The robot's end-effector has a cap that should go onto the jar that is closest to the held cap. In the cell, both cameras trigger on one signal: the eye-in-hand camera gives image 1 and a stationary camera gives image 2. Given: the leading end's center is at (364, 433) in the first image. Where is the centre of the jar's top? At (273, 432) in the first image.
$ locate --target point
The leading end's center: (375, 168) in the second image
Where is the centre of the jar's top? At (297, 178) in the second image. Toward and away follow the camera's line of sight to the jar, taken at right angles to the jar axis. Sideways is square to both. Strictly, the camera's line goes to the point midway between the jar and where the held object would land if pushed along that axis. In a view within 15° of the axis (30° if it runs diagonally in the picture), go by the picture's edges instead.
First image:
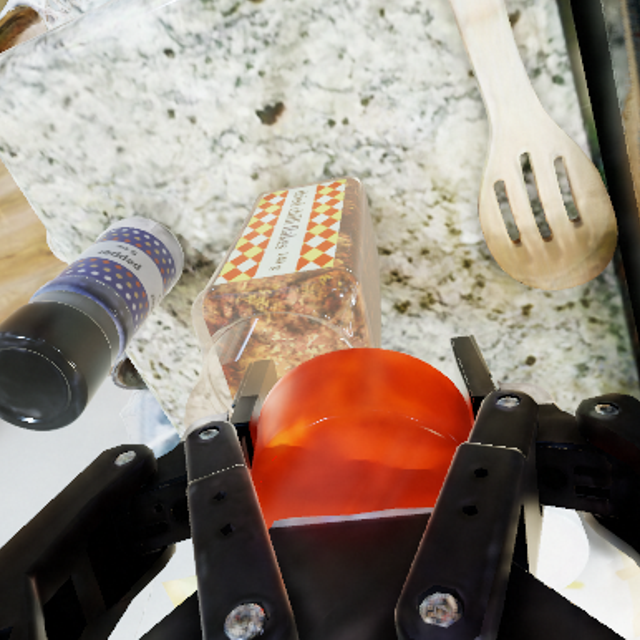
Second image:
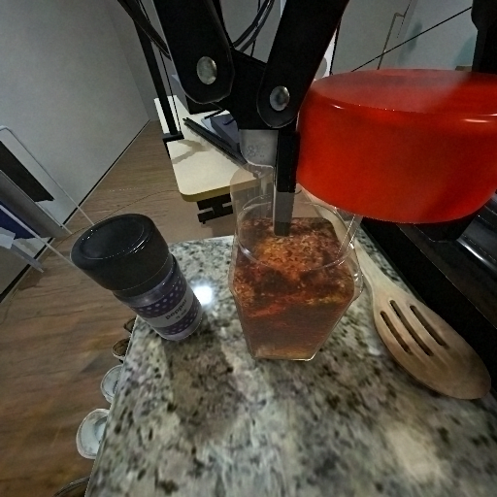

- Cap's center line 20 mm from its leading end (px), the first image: (366, 497)
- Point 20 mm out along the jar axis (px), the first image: (260, 492)
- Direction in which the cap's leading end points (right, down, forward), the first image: [0.04, -0.42, 0.91]
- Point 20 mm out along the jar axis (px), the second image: (305, 114)
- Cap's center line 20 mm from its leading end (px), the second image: (409, 94)
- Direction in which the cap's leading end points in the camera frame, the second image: [0.05, 0.66, 0.75]
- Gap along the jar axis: 3.3 mm
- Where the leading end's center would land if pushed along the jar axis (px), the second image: (371, 177)
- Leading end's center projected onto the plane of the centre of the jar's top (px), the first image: (364, 424)
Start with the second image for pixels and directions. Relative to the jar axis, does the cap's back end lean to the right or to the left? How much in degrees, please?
Right, 1°
